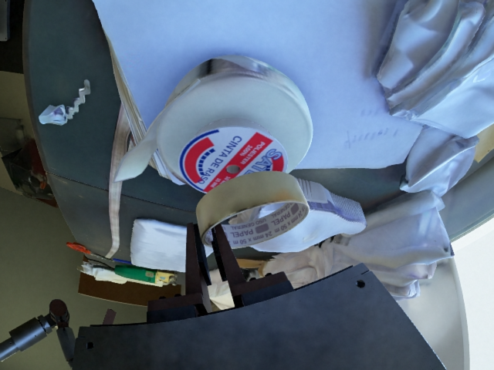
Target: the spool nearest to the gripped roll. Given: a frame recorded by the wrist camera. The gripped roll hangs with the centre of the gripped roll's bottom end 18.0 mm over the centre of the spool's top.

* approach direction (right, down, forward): [-0.06, -0.83, 0.56]
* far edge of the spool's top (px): (236, 198)

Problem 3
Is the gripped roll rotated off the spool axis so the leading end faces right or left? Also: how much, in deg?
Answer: 12 deg left

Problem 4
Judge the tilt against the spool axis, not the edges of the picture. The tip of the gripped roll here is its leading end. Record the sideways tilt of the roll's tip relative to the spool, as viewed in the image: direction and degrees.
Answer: Left, 12°
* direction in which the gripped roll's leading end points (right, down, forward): [-0.27, -0.82, 0.51]
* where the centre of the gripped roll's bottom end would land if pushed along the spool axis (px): (247, 183)
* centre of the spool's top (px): (233, 169)

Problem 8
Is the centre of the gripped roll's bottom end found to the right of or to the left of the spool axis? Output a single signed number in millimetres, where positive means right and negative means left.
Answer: +9.9

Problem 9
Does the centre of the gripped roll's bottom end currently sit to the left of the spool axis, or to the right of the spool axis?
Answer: right
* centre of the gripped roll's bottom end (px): (248, 203)

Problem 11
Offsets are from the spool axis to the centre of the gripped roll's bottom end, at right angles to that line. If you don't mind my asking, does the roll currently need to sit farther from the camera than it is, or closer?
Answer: closer

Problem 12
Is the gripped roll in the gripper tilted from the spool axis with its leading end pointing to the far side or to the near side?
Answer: near side
